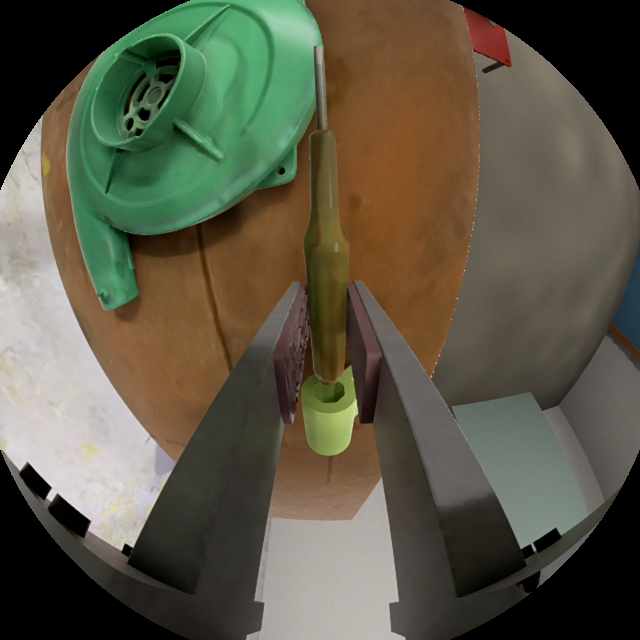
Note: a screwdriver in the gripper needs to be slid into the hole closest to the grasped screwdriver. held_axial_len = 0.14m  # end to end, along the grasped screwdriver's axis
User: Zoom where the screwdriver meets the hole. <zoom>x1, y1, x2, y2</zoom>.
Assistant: <zoom>260, 270, 430, 440</zoom>
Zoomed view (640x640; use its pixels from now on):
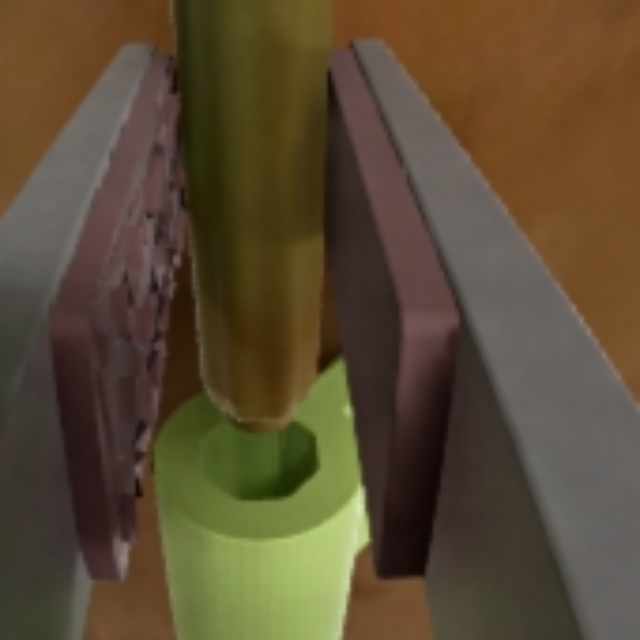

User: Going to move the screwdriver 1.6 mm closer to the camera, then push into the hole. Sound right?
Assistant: Yes. It's already straight, so go ahead.
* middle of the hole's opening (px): (259, 453)
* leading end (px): (259, 412)
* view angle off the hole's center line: 39°
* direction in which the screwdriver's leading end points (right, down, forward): [0.04, 0.82, 0.57]
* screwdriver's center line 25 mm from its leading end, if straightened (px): (259, 266)
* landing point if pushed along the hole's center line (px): (259, 444)
